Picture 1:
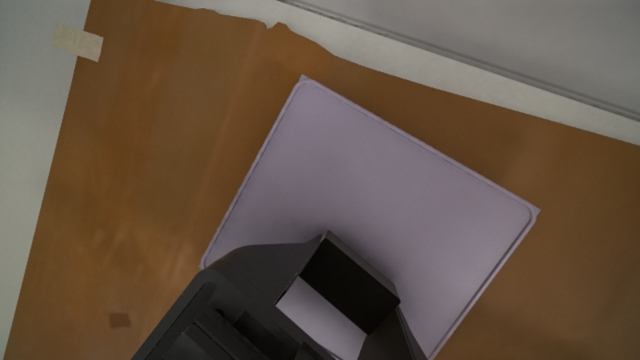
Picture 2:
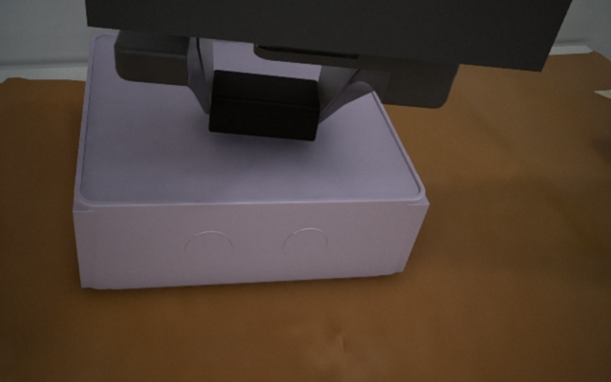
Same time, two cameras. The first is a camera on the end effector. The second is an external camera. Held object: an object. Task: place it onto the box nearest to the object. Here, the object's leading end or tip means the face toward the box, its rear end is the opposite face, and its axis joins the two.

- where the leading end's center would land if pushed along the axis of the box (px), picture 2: (261, 128)
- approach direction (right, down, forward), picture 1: [0.13, -0.08, 0.99]
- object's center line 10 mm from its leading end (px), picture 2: (264, 105)
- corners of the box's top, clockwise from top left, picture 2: (94, 35), (349, 48), (424, 198), (78, 204)
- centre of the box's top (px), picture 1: (352, 242)
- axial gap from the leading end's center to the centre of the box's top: 3 mm
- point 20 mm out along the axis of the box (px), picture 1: (352, 254)
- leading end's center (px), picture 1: (347, 272)
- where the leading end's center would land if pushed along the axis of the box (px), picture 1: (347, 269)
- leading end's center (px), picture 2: (262, 122)
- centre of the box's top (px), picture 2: (243, 109)
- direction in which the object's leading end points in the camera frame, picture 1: [0.12, -0.06, 0.99]

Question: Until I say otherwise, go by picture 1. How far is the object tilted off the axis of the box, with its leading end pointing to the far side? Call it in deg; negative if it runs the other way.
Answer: +1
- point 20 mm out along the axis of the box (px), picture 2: (247, 74)
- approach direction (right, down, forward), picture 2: [-0.16, 0.74, 0.65]
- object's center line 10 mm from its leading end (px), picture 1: (347, 279)

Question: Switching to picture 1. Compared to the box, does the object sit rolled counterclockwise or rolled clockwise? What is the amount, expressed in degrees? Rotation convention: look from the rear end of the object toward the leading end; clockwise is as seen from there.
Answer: clockwise, 8 degrees

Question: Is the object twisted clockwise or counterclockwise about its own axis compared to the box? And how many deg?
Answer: clockwise, 8 degrees

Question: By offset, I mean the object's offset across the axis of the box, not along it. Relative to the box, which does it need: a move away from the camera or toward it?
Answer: toward
